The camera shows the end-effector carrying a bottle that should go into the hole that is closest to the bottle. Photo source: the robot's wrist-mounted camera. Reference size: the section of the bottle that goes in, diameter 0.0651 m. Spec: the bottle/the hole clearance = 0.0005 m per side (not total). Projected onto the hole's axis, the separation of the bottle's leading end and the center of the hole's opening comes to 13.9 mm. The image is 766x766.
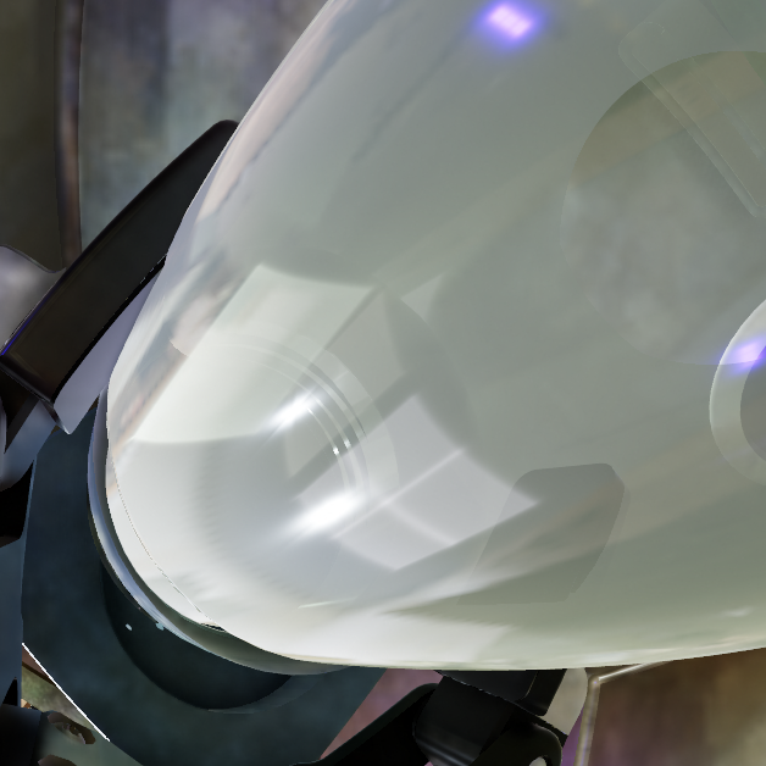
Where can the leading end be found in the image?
(229, 500)
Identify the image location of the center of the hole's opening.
(239, 575)
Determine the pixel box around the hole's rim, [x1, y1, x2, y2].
[100, 447, 355, 713]
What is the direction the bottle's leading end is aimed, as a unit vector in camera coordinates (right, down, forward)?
[-0.53, 0.30, 0.79]
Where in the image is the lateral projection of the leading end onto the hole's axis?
(263, 563)
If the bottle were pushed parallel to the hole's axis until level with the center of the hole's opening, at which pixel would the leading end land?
(208, 517)
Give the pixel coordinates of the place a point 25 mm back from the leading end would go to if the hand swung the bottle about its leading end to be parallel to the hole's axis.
(280, 457)
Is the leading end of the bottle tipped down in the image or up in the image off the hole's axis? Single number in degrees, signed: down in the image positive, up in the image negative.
-5
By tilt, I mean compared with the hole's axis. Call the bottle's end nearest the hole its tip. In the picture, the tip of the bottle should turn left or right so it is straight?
right
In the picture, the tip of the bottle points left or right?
left
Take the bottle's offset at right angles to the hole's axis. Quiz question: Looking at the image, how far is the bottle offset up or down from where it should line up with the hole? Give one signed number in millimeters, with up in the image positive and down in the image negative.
+13.0 mm
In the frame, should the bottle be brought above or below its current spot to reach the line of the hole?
Below
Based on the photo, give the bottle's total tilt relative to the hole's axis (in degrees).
6
